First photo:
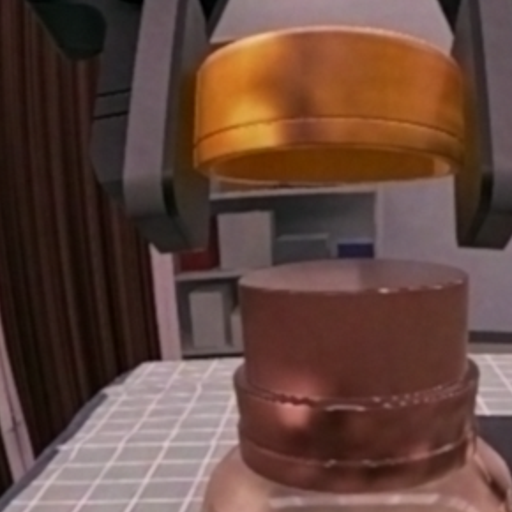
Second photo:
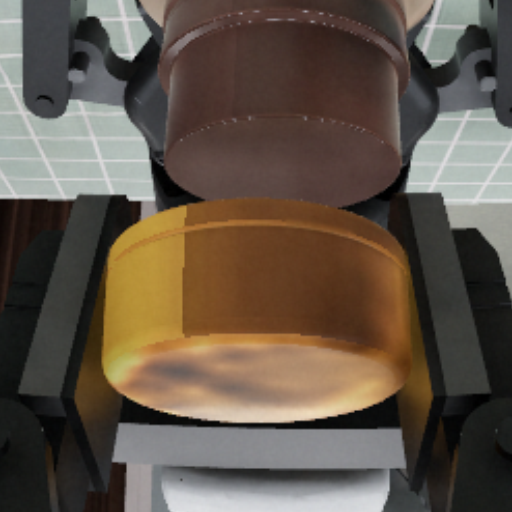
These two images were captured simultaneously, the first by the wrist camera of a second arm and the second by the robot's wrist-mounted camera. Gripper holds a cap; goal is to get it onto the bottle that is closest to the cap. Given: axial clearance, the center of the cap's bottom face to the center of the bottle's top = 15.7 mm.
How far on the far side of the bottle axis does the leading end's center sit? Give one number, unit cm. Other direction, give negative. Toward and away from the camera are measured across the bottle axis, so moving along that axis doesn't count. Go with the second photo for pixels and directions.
-0.29

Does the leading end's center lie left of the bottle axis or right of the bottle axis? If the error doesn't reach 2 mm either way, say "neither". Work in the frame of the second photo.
Left

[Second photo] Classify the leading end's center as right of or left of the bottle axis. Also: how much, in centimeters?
Left, 0.33 cm

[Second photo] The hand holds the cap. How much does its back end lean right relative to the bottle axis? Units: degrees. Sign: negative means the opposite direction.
1

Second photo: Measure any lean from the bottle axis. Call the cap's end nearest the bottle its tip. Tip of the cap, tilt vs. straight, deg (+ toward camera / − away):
-8°

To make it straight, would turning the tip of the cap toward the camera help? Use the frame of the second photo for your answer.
Yes

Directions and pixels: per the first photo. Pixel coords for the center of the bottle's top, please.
(353, 270)

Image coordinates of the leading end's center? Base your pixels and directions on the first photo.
(329, 168)

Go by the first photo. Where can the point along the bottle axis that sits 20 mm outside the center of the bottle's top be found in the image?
(351, 139)

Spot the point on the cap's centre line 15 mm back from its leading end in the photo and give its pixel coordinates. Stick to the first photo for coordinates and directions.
(329, 76)

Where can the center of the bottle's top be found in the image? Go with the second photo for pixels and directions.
(282, 172)

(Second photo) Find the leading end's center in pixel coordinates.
(257, 270)

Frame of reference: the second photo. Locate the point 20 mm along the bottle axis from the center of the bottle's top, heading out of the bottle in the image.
(281, 306)

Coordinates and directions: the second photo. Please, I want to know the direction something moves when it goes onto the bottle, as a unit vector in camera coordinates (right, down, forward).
[0.00, -0.89, 0.45]

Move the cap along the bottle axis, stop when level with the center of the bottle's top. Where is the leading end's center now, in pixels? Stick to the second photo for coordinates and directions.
(259, 163)

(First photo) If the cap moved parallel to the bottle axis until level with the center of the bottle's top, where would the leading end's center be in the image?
(331, 268)

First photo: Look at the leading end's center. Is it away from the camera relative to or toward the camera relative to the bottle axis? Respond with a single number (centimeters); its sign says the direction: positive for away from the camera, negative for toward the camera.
0.30

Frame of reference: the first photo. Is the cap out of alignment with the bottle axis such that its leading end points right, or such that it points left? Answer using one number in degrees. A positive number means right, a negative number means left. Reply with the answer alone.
-1

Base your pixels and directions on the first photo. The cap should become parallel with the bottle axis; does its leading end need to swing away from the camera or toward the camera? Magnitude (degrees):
Away, 8 degrees

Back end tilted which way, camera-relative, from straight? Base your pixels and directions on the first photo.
Away from the camera.

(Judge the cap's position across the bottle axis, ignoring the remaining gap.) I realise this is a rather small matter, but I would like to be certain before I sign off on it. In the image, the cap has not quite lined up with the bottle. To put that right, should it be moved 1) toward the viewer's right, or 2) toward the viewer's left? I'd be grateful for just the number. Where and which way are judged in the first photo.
1

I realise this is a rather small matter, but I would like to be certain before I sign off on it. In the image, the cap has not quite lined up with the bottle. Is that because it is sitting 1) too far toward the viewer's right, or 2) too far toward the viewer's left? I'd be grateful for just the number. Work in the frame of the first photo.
2
